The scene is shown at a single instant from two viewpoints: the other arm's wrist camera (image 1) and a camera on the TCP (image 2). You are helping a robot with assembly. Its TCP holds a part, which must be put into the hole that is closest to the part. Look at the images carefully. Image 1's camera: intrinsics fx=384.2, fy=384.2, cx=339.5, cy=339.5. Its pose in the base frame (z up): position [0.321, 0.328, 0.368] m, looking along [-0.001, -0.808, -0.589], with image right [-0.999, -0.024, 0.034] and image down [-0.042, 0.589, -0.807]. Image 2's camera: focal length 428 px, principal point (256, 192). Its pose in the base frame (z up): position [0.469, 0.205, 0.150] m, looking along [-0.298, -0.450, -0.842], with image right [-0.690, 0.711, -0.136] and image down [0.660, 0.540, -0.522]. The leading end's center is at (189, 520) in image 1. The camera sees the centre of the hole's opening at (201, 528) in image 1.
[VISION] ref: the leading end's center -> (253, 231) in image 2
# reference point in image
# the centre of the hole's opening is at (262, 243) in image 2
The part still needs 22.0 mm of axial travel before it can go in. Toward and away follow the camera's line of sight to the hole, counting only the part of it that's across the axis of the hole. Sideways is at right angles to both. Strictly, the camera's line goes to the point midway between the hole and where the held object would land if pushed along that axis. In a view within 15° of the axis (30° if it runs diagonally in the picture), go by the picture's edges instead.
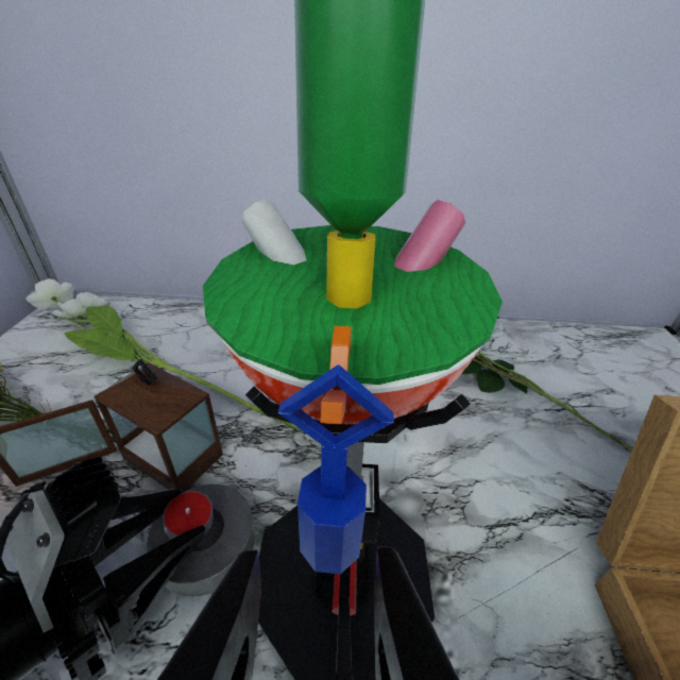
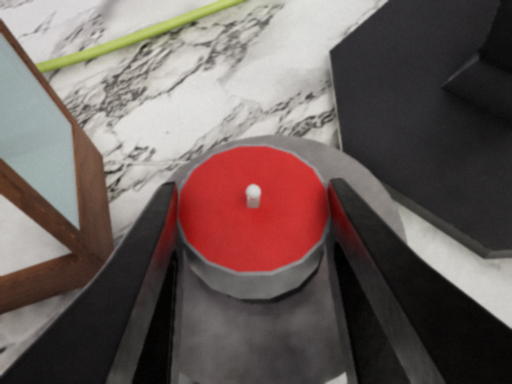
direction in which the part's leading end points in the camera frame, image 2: [0.00, 0.57, 0.82]
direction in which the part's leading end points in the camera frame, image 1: [-0.16, 0.76, 0.63]

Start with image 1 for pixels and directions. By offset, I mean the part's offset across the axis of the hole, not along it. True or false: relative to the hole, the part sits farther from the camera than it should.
False

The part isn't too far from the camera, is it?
No, it isn't.
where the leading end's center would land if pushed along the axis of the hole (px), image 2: (263, 262)

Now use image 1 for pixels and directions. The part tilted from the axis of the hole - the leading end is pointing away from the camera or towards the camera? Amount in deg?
away, 7°

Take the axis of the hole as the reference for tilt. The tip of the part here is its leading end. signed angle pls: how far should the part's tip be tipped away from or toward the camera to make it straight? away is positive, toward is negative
-7°
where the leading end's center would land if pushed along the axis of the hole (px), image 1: (194, 533)

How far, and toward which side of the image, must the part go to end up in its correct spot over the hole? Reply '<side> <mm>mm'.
right 6.5mm

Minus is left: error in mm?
-6.5 mm
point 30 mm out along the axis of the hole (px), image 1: (194, 510)
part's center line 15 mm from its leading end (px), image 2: (253, 200)
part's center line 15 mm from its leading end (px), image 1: (187, 512)
